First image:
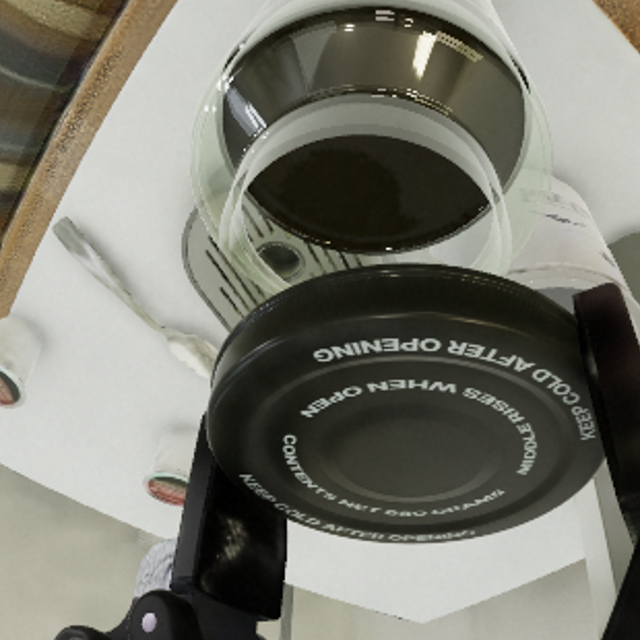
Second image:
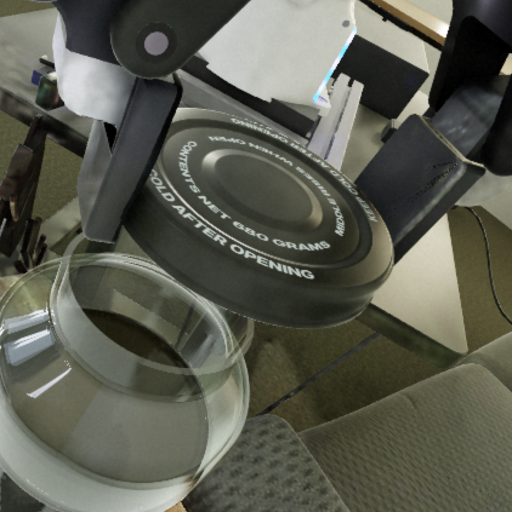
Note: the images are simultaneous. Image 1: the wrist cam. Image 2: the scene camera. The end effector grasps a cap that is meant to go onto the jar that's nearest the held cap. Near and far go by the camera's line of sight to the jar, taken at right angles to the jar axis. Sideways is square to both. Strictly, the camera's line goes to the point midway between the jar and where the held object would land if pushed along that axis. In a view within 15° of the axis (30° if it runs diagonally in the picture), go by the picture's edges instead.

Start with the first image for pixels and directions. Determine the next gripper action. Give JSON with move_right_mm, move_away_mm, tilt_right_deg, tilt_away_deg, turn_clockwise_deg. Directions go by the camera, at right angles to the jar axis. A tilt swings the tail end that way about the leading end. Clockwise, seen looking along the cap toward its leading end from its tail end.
{"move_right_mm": -8.8, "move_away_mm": -5.5, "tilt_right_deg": 1, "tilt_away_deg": -2, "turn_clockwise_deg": 0}
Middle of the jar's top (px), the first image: (364, 257)
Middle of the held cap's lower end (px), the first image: (410, 413)
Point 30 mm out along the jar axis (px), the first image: (358, 367)
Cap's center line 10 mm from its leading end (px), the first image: (409, 463)
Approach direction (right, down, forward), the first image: [-0.02, -0.68, 0.73]
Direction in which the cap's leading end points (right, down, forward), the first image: [0.00, -0.70, 0.71]
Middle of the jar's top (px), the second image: (162, 289)
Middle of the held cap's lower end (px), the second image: (244, 218)
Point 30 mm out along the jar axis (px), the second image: (206, 208)
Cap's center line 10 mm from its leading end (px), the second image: (264, 184)
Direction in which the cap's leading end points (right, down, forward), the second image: [-0.32, 0.66, 0.68]
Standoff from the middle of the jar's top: 35.3 mm
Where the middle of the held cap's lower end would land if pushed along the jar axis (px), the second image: (184, 314)
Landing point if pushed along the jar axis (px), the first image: (407, 279)
